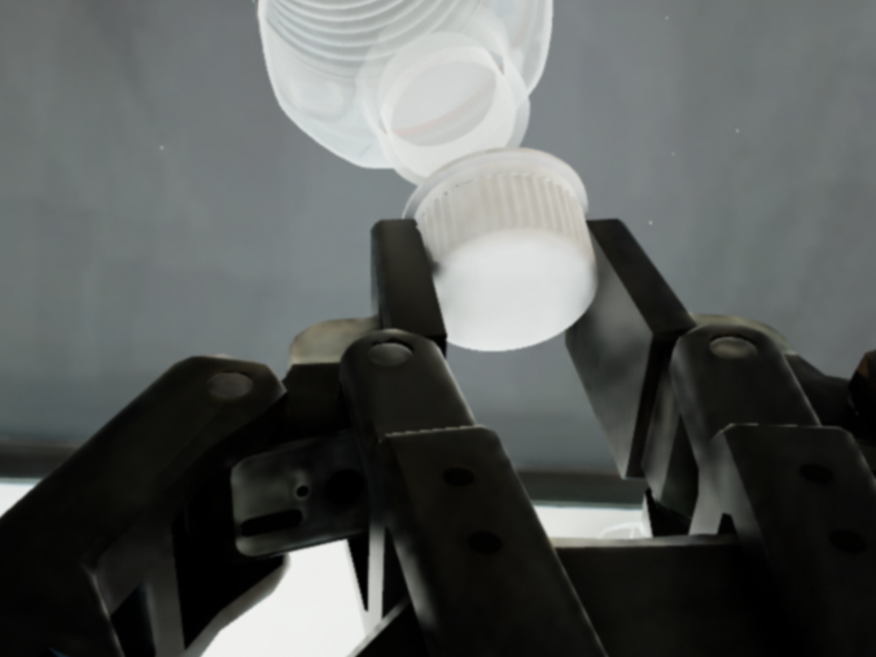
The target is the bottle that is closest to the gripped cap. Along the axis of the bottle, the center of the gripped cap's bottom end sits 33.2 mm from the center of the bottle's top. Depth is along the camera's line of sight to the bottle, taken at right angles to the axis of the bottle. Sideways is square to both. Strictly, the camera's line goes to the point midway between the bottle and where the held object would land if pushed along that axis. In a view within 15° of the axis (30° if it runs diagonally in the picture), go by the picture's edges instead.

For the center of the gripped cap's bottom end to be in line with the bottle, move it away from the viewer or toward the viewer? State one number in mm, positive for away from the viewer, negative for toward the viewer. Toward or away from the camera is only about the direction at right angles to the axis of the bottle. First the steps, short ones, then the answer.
Leading end at [493, 215], bottle at [452, 123]
Gap along the axis ≈ 33.2 mm
Pushed straight on, it lands at [448, 121]
Its miss has a component of 3.0 px toward the viewer
Scale that way ≈ 5.22 px/mm
Offset = 3.0 / 5.22 = 0.6 mm
So: 0.6

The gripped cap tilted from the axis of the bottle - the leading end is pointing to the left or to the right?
Right

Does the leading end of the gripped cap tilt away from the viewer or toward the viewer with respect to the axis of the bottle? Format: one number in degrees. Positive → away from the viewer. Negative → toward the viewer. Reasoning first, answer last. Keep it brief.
Leading end at [493, 215]
10 mm back along its center line: [502, 265]
If it were straight, that would be at [509, 250]
The difference has a component of 12.0 px away from the viewer
At about 5.75 px/mm, that's 12.0 / 5.75 = 2.1 mm
Its back end leans asin(2.1 / 10) = 12° that way, so its leading end points toward the viewer
So: -12

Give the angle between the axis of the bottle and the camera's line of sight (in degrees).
28°
